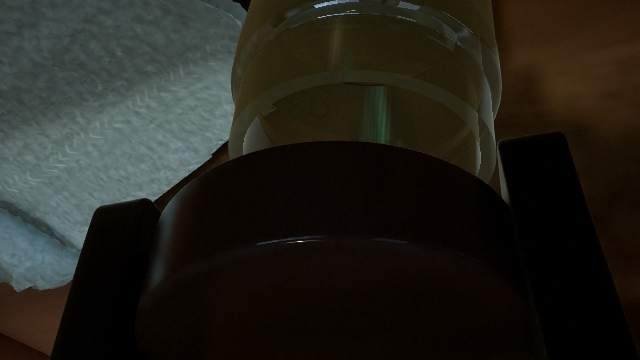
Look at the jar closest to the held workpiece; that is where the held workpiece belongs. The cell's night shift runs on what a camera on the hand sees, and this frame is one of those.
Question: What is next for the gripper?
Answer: Swing the held workpiece's rear end 4° left and 5° away from the camera, pivoting on its leading end. Shift the held workpiece 0.2 cm right and 0.5 cm away from the camera. Then slide it straight on.
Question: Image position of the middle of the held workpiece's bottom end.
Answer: [336, 265]
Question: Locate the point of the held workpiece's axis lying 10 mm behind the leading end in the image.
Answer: [336, 340]
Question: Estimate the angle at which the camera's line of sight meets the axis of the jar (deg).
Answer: 53°
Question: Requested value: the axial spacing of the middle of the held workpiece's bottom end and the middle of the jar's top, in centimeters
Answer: 1.9 cm
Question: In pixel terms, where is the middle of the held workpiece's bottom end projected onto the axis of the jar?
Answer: [351, 283]
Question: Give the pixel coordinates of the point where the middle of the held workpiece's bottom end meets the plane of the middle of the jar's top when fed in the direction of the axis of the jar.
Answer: [347, 144]
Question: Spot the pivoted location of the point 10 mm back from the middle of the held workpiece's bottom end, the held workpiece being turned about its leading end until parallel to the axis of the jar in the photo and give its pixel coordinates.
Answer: [329, 343]
